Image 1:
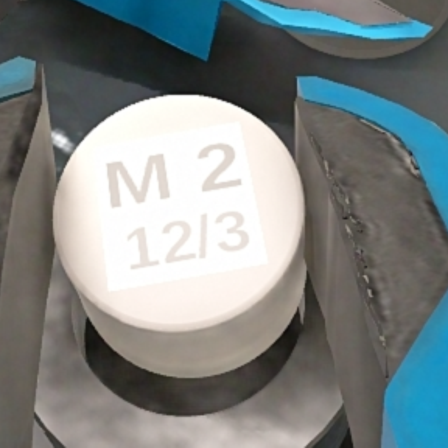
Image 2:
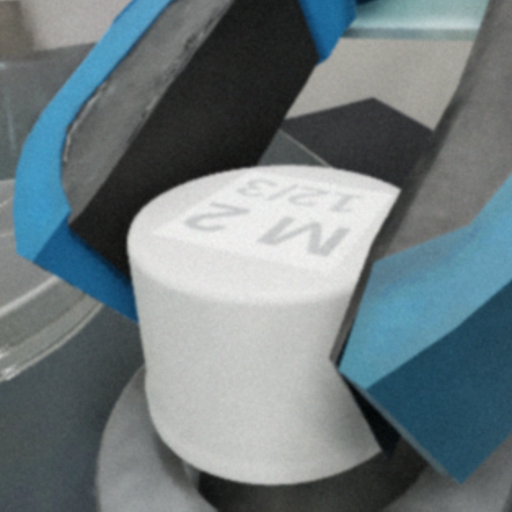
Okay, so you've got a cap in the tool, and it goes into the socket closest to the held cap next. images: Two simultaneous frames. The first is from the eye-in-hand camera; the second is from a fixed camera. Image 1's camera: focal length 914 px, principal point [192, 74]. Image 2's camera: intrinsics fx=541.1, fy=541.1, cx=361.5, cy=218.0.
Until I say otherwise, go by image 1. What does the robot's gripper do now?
Swing the cap's top 2.1 degrees to the right and 6.6 degrees further from the camera, pivoting on its bottom. Move the cap 2 mm to the left and 3 mm nearer to the camera. Then guide it straight in.
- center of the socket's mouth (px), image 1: [187, 297]
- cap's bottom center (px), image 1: [191, 259]
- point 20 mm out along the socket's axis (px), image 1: [179, 249]
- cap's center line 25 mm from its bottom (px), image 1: [178, 207]
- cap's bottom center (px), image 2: [289, 368]
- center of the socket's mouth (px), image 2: [312, 402]
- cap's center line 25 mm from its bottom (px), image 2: [283, 226]
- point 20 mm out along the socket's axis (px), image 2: [300, 312]
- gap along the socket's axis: 10 mm
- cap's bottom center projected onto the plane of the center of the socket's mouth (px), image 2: [295, 412]
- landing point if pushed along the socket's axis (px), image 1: [194, 283]

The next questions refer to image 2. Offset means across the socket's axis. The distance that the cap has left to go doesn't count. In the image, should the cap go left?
No

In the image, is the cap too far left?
Yes
